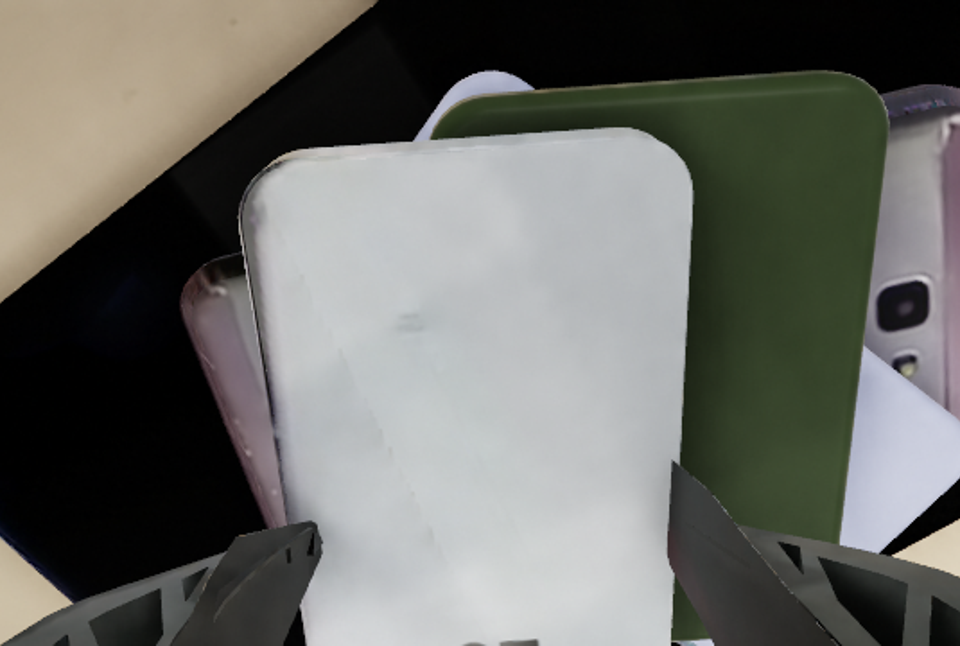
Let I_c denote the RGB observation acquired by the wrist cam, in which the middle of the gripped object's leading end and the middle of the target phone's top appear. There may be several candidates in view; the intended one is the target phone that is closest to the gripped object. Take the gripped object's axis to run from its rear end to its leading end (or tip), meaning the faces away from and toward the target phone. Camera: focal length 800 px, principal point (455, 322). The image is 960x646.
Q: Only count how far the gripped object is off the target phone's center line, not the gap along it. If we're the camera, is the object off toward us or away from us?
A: away from us

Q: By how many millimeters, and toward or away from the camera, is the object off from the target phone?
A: 6 mm away from the camera.

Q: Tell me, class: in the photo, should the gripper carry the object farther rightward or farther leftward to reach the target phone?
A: It should carry it farther rightward.

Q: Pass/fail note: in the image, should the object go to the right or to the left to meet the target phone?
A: To the right
